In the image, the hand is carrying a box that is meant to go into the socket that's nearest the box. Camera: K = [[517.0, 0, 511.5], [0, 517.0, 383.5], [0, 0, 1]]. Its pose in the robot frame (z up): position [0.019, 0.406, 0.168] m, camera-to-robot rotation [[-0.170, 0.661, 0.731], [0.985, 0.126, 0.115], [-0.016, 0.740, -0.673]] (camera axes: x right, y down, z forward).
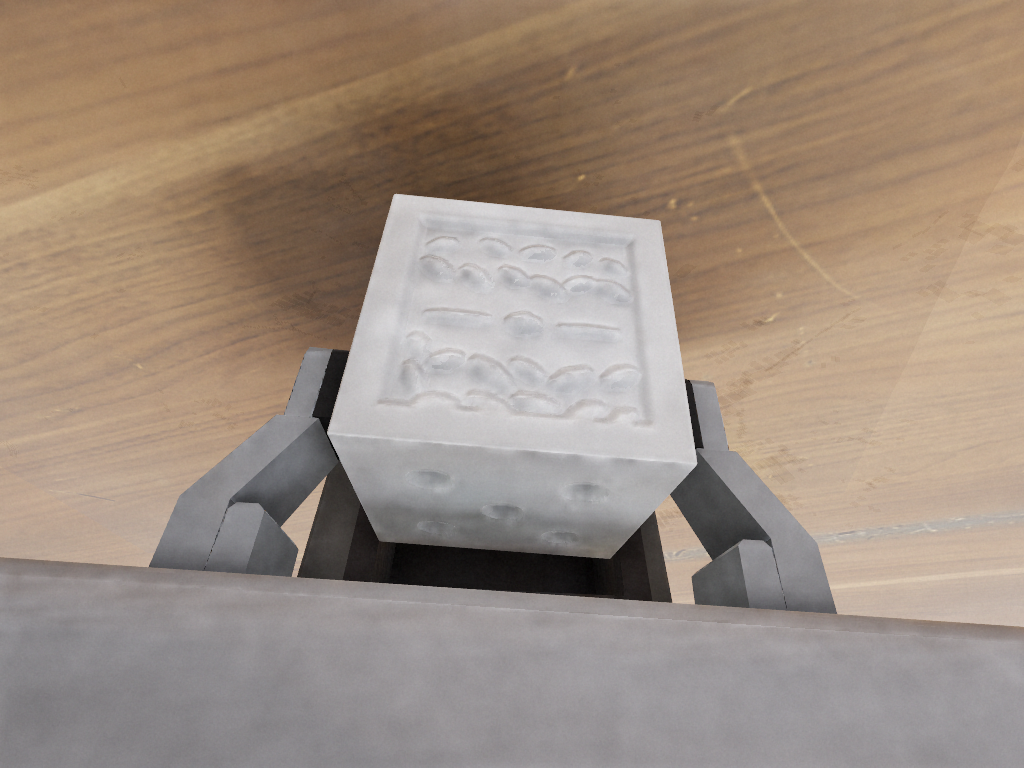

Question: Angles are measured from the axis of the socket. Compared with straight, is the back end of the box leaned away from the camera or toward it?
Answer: Toward the camera
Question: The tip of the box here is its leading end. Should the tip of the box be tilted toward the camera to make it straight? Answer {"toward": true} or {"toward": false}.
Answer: {"toward": true}
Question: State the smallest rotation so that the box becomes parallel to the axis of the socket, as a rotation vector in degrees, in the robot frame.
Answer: [1, -9, -1]
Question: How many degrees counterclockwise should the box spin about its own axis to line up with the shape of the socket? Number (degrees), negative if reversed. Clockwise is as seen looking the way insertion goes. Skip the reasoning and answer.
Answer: 2
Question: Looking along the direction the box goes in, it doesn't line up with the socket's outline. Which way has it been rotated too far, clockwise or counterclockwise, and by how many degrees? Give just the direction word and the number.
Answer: clockwise 2
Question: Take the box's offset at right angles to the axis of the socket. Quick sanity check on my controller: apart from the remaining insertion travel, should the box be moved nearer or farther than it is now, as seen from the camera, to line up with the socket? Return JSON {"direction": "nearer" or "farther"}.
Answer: {"direction": "nearer"}
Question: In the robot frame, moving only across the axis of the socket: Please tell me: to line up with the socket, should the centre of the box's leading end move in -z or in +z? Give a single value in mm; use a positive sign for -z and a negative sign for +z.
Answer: -2.7
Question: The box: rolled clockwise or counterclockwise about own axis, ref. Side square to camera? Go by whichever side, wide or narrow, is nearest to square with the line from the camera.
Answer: counterclockwise
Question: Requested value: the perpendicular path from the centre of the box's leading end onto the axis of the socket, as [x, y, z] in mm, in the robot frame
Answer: [-0.1, 1.0, 2.7]
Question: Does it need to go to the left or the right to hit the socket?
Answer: right
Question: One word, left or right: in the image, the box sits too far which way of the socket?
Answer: left
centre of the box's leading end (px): [503, 445]
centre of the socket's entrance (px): [502, 479]
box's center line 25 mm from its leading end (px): [510, 394]
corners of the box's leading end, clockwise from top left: [415, 352], [601, 369], [610, 559], [378, 541]
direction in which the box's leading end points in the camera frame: [-0.08, 0.54, 0.84]
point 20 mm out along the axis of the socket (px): [509, 435]
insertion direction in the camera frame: [-0.09, 0.67, 0.74]
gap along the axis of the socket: 11.8 mm
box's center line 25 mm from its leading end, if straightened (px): [511, 379]
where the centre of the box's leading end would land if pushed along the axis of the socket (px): [499, 470]
